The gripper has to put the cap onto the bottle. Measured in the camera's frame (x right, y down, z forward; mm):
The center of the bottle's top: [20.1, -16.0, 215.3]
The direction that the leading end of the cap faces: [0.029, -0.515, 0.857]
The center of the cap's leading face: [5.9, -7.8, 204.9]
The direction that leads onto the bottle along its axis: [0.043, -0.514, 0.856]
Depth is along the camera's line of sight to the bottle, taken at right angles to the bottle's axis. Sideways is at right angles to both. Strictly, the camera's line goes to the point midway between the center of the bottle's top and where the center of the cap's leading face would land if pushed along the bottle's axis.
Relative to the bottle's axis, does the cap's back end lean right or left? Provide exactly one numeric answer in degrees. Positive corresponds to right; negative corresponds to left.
+0.8

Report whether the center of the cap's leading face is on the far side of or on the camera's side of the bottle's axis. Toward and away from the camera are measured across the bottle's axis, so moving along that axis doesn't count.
far side

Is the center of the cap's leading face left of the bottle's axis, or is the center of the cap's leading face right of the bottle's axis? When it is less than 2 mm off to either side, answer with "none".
left
